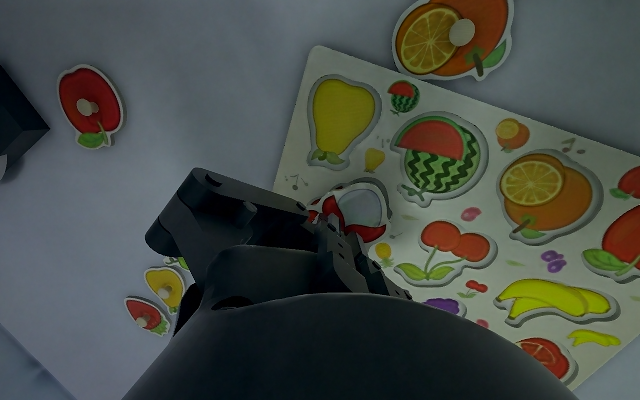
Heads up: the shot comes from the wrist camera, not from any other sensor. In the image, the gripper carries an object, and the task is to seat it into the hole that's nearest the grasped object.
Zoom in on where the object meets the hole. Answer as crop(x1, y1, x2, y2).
crop(260, 120, 420, 280)
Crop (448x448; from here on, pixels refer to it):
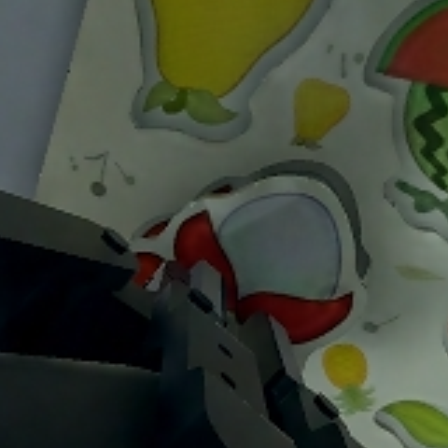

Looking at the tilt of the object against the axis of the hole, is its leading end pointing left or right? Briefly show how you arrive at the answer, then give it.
Leading end at [225, 308]
10 mm back along its center line: [223, 324]
If it were straight, that would be at [220, 327]
The difference has a component of 2.5 px right
At about 4.33 px/mm, that's 2.5 / 4.33 = 0.6 mm
Its rear end leans asin(0.6 / 10) = 3° that way, so its leading end points left
Answer: Left

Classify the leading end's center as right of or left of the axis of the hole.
Left

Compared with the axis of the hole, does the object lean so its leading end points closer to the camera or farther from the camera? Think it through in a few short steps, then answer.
If it were straight, the object would be seen about 28° from end-on
It's seen about 22° from end-on
Its rear end leans 28 - 22 = 6° closer to the camera, so its leading end points farther from the camera
Answer: Farther

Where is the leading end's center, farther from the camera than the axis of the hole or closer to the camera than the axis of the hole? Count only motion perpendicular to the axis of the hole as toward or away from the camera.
Closer

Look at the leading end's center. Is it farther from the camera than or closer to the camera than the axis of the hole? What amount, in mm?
Closer, 2.7 mm
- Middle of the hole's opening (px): [243, 276]
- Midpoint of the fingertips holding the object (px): [213, 333]
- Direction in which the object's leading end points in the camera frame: [0.11, -0.27, 0.96]
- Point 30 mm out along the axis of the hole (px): [232, 327]
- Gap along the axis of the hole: 26.3 mm
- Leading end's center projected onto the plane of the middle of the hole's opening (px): [235, 265]
